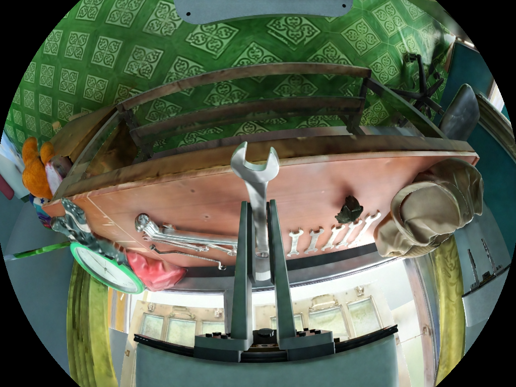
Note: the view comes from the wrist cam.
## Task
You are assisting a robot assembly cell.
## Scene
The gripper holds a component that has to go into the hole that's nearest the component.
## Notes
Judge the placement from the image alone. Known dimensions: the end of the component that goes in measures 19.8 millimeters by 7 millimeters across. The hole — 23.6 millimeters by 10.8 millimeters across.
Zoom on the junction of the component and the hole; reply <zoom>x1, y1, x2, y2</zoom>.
<zoom>210, 210, 310, 310</zoom>
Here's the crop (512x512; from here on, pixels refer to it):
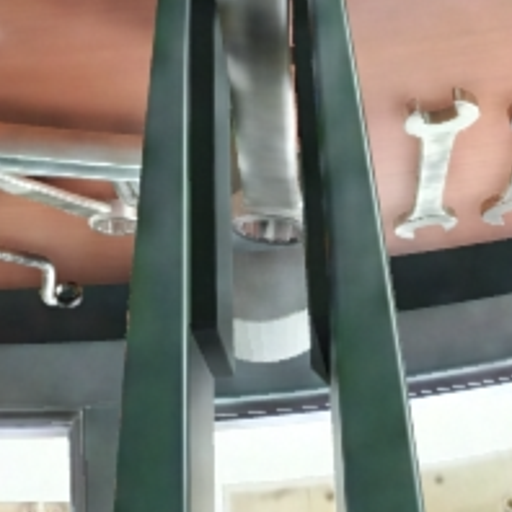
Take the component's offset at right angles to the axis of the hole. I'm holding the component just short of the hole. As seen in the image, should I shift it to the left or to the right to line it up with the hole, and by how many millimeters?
To the left, 4.0 mm
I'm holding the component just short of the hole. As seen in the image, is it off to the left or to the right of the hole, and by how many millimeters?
To the right, 4.0 mm
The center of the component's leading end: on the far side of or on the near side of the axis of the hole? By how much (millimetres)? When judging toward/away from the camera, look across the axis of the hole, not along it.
2.6 mm to the near side
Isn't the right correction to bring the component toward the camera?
No
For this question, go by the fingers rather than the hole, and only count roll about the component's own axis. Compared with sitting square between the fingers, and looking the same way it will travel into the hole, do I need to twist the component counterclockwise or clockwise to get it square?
counterclockwise
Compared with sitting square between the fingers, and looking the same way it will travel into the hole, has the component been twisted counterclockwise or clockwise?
clockwise
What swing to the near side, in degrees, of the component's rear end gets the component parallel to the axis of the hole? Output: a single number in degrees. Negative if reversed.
1
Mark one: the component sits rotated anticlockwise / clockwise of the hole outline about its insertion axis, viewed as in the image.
clockwise
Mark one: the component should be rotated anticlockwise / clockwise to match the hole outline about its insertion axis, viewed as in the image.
anticlockwise
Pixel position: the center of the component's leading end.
(274, 231)
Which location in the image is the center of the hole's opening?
(256, 229)
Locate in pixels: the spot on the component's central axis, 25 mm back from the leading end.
(270, 191)
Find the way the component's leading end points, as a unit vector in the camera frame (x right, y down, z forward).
[0.06, 0.63, 0.77]
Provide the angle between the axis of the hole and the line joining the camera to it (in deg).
20
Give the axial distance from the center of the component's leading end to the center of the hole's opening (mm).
4.5
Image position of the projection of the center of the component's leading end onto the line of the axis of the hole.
(255, 223)
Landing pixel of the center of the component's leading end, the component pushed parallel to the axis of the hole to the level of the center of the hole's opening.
(274, 238)
